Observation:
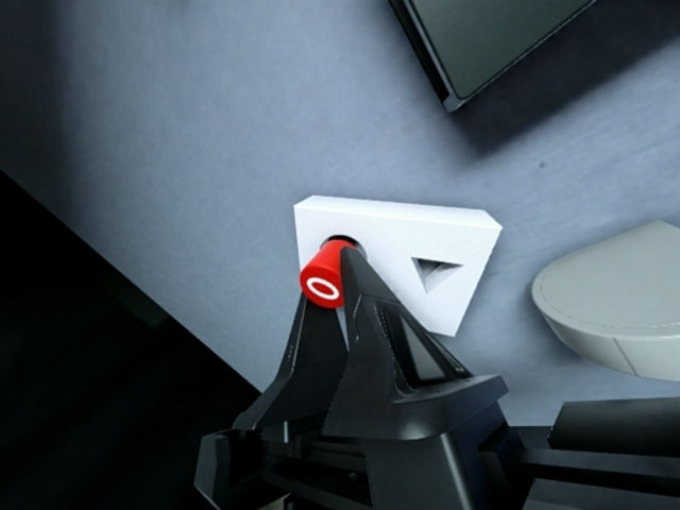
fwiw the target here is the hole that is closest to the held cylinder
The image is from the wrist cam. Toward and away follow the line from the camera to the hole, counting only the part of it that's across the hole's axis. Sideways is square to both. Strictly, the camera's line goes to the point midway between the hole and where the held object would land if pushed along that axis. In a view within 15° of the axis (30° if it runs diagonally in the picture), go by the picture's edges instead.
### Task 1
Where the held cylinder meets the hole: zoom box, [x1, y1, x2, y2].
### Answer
[290, 190, 400, 300]
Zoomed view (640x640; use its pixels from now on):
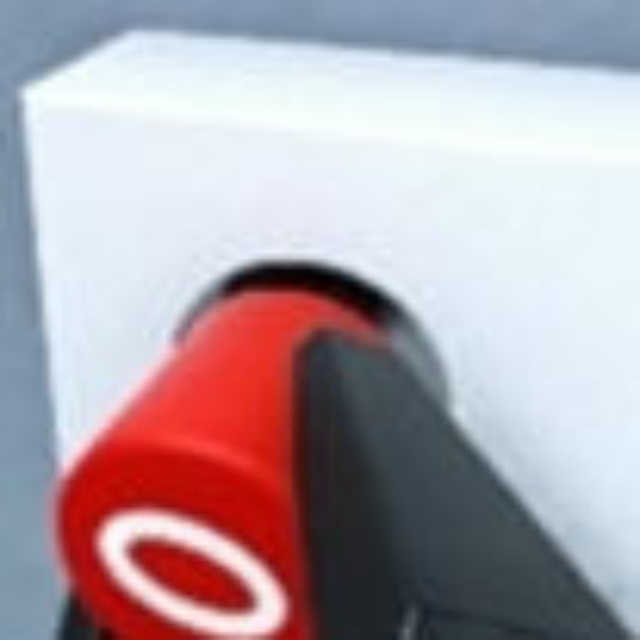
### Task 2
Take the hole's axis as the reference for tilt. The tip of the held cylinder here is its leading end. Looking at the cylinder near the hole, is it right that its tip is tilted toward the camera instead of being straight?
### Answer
Yes
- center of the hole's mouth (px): (306, 394)
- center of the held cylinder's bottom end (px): (301, 406)
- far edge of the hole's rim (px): (248, 492)
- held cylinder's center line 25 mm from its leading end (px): (206, 551)
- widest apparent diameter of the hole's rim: 293 px
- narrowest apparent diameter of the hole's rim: 243 px
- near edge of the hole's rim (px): (372, 281)
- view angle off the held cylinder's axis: 38 degrees
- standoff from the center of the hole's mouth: 3.0 mm
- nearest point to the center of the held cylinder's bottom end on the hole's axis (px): (298, 408)
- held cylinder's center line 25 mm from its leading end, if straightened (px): (220, 543)
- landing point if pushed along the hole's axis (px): (309, 392)
